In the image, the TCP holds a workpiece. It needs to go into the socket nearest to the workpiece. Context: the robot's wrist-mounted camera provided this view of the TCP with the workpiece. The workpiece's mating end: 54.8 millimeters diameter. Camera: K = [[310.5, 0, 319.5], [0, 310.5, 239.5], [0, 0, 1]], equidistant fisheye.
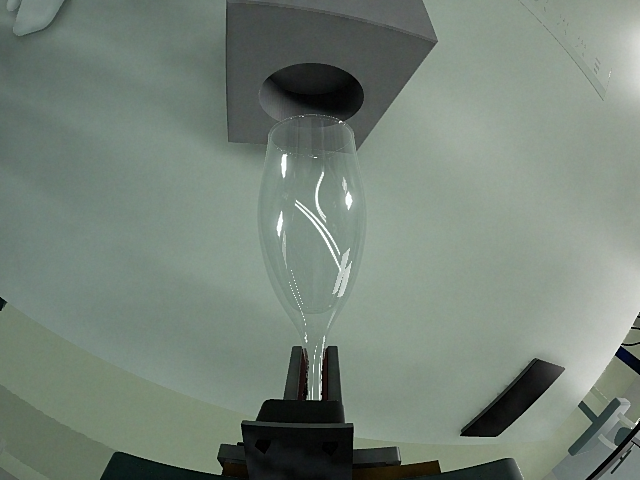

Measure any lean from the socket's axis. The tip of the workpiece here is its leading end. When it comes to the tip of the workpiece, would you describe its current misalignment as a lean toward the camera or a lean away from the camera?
Toward
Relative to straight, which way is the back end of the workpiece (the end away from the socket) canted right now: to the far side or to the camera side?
Far side
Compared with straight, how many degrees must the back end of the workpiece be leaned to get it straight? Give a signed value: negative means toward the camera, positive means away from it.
-3°
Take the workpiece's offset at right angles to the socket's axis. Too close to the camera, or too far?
Too far.
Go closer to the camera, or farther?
Closer.
